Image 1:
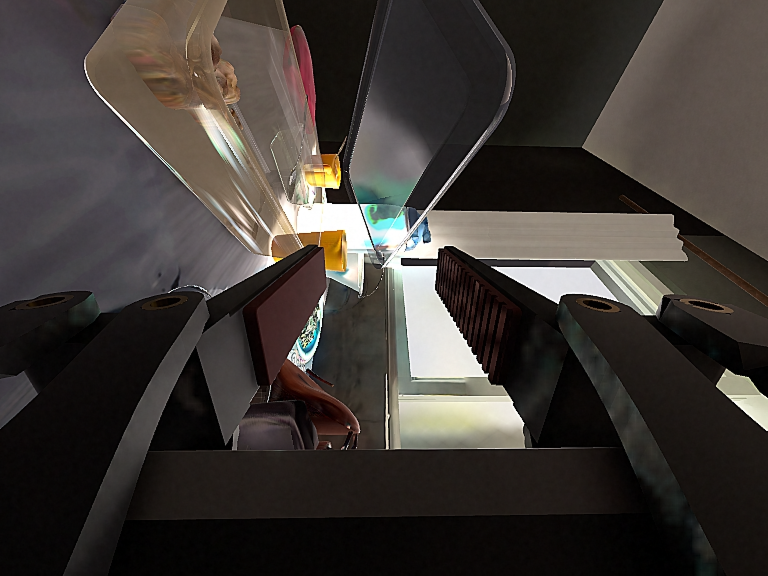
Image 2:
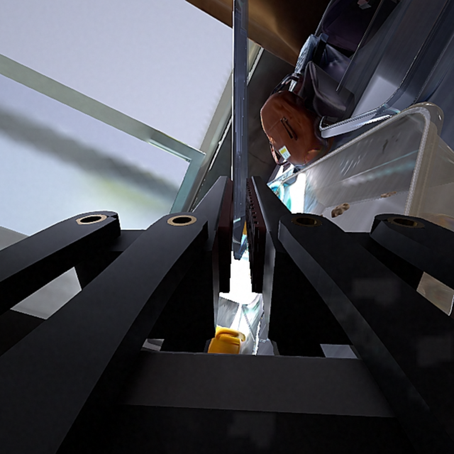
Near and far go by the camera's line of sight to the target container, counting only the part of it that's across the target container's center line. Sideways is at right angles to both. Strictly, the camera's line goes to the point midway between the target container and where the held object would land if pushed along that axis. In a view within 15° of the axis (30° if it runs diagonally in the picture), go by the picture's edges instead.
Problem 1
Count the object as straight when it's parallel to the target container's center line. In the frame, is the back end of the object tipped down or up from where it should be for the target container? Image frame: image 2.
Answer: down

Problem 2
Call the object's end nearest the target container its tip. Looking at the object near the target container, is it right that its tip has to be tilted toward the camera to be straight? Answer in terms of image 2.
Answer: No

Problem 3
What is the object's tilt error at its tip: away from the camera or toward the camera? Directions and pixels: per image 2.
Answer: The tip is off by 9° toward the camera.

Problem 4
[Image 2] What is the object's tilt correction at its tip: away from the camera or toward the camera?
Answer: The tip needs 9° away from the camera.

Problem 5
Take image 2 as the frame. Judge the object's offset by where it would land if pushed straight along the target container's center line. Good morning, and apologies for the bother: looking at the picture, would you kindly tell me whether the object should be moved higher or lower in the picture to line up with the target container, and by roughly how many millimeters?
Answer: Lower, by 16.5 mm

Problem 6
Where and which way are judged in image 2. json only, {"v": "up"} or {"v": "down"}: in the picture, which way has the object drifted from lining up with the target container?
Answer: {"v": "up"}

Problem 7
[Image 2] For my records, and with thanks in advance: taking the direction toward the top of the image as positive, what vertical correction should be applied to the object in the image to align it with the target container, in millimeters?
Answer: -16.5 mm

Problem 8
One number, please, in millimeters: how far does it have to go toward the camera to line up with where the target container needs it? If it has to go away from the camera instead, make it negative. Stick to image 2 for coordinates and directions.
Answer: -8.9 mm

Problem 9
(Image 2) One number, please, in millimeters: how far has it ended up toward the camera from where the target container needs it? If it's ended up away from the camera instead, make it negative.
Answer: +8.9 mm
